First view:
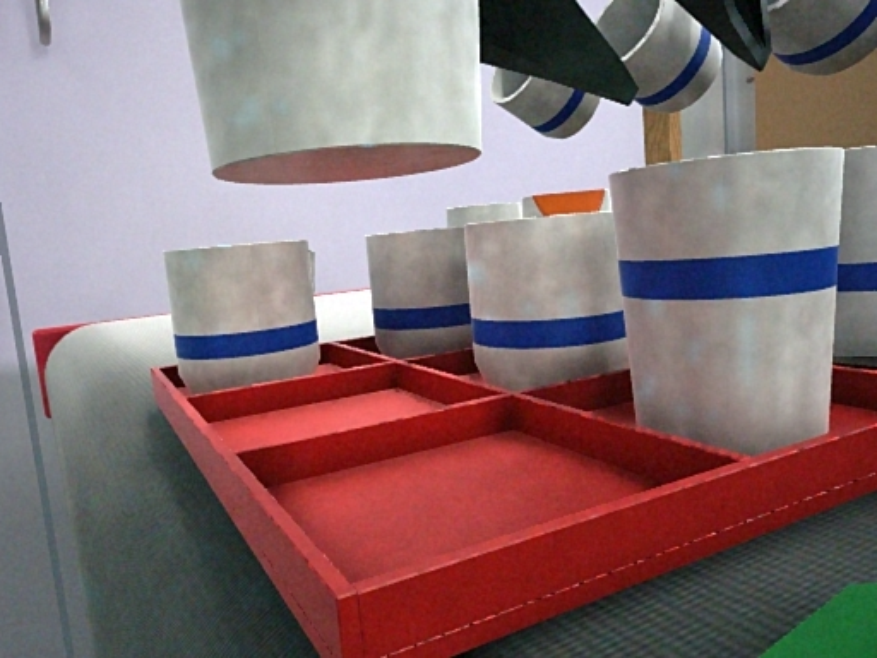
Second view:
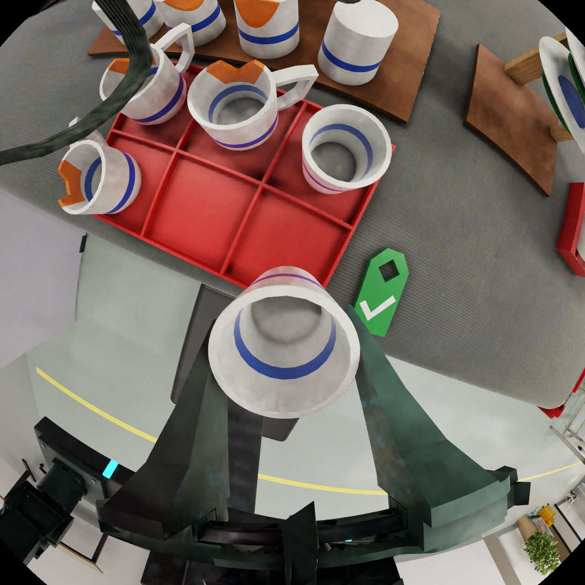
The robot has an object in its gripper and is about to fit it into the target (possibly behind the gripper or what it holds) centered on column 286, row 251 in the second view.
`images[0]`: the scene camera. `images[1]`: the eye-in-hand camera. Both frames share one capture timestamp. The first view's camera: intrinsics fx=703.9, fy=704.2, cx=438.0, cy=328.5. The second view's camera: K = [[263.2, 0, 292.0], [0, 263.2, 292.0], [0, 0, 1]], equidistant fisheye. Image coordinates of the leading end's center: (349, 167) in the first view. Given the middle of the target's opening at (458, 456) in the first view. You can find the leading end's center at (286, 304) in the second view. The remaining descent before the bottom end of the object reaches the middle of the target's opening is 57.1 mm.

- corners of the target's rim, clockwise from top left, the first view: (232, 453), (510, 394), (741, 460), (349, 584)
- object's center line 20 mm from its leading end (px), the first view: (336, 43)
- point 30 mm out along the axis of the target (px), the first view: (446, 310)
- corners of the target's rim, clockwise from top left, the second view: (262, 186), (351, 229), (308, 314), (222, 274)
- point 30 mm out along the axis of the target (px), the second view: (285, 256)
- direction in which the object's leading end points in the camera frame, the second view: [-0.01, -0.25, 0.97]
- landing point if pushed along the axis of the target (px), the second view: (286, 282)
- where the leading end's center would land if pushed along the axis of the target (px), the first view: (382, 496)
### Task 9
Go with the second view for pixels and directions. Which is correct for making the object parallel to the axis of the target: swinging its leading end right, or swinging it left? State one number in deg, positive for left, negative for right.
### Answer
1
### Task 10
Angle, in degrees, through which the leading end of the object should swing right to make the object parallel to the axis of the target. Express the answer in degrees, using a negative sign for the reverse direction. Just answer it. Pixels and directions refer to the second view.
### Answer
-1
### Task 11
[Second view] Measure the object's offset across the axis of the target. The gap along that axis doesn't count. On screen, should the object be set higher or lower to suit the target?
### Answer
higher
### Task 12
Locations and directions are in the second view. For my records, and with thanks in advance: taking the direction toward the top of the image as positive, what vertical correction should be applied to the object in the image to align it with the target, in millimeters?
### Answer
+24.1 mm
